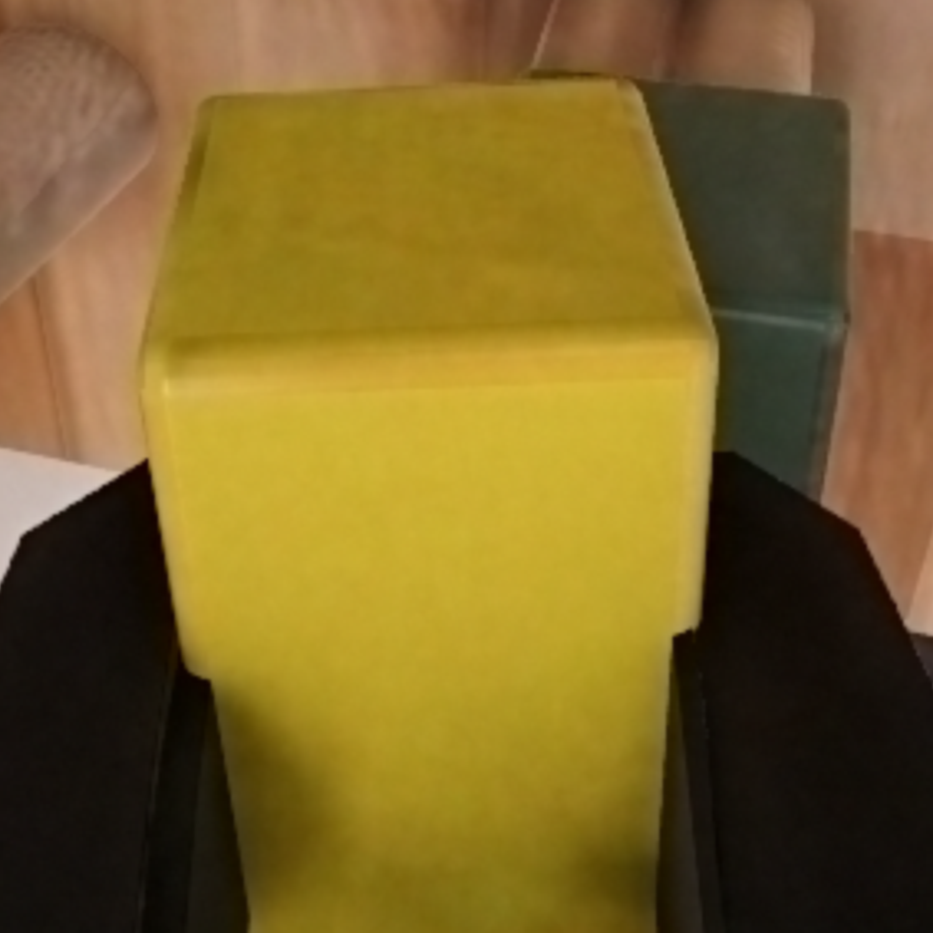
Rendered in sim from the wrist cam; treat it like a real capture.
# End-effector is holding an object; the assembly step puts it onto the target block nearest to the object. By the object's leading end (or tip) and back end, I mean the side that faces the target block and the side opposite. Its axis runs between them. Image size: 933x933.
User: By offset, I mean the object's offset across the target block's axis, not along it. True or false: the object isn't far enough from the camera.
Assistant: True
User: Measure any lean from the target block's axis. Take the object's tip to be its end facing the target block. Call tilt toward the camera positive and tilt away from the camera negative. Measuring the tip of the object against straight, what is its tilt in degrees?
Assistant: -7°
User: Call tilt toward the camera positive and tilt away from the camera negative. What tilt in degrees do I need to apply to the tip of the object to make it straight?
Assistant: +7°
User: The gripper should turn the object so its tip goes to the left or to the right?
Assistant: So the tip goes to the right.
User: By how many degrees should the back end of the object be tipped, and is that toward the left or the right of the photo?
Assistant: 14°, toward the left.
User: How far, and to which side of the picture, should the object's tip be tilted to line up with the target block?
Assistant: 14° to the right
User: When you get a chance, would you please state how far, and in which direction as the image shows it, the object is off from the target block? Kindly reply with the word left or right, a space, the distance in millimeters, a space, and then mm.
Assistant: left 14.6 mm
